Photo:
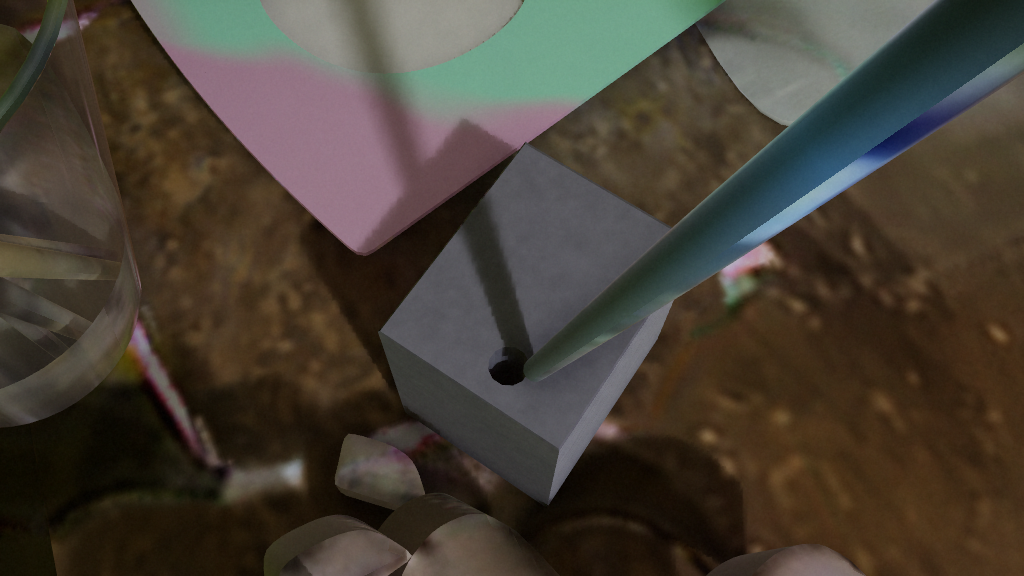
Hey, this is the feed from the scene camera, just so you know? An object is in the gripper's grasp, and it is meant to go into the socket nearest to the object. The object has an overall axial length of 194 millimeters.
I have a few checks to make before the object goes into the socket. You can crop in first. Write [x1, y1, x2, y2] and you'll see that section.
[420, 260, 610, 450]
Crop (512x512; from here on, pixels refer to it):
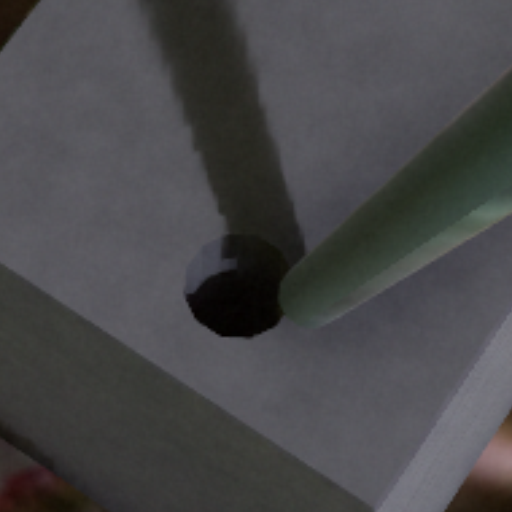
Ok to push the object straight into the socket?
No. Tilt the object's top 16.9° left and 3.4° farther from the camera, pivoting on its bottom. Shift the object 3.9 mm left and 1.6 mm farther from the camera. Then push it straight in.
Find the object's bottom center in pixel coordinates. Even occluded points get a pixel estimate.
(308, 297)
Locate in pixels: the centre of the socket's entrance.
(239, 285)
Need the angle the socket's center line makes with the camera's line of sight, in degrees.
18.3
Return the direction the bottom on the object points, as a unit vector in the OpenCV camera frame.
[-0.29, 0.30, 0.91]
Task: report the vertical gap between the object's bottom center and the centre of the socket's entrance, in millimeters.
3.4
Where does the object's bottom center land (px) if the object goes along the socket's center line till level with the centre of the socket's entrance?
(306, 316)
